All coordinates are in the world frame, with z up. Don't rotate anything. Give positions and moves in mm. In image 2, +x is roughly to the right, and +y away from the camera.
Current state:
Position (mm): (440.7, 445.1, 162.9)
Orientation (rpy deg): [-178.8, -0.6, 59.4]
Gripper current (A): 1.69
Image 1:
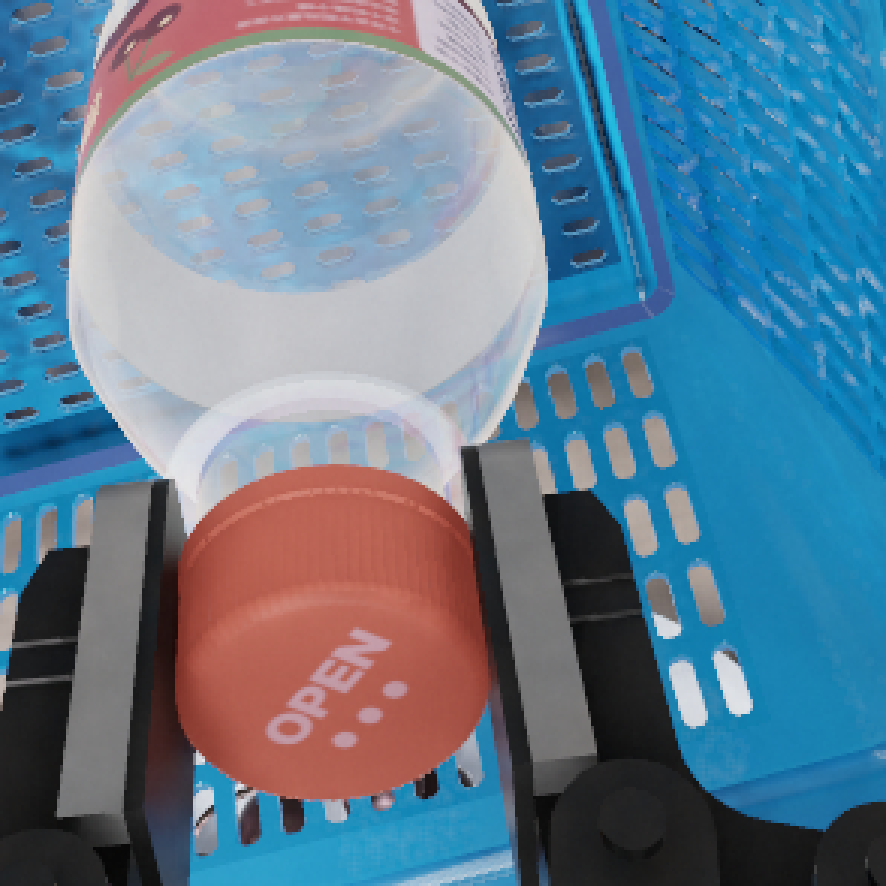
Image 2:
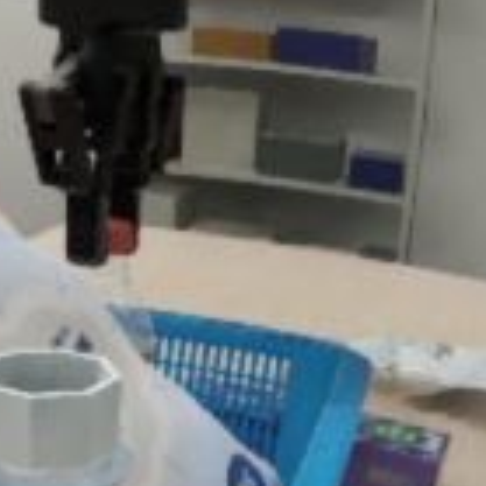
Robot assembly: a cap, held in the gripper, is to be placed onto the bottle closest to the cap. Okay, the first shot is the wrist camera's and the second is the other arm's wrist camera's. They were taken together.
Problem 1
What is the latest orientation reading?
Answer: [-178.8, -0.6, 59.4]
